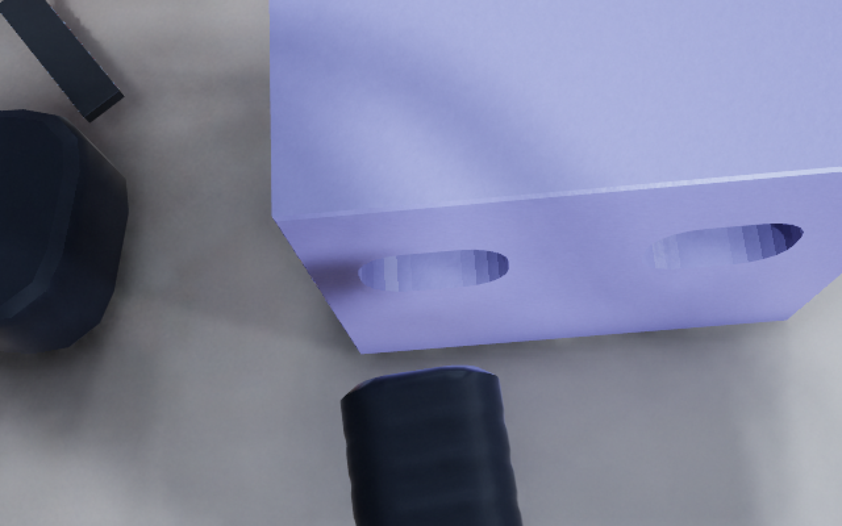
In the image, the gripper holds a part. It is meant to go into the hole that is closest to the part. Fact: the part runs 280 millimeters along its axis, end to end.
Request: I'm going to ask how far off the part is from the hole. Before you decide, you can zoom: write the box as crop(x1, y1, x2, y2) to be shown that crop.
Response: crop(120, 76, 570, 526)
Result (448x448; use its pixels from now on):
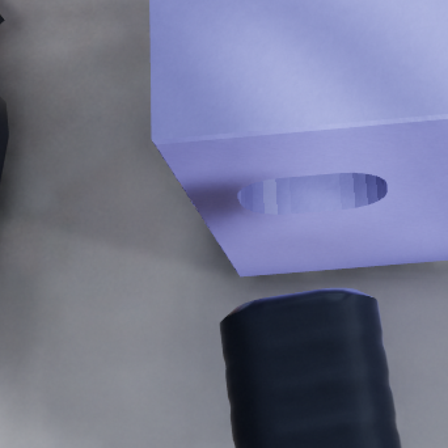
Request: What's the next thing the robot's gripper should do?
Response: Tilt the part's rear end 5 degrees to the left and 4 degrees away from the viewer, pivoting on its leading end. Move the part 4.4 mm to the right and 8.7 mm away from the viewer. Then guide it straight in.
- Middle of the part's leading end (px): (297, 306)
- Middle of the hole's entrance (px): (313, 194)
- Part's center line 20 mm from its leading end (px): (313, 416)
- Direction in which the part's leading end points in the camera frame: [-0.14, -0.91, 0.38]
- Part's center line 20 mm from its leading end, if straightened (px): (304, 418)
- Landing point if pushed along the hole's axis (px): (289, 182)
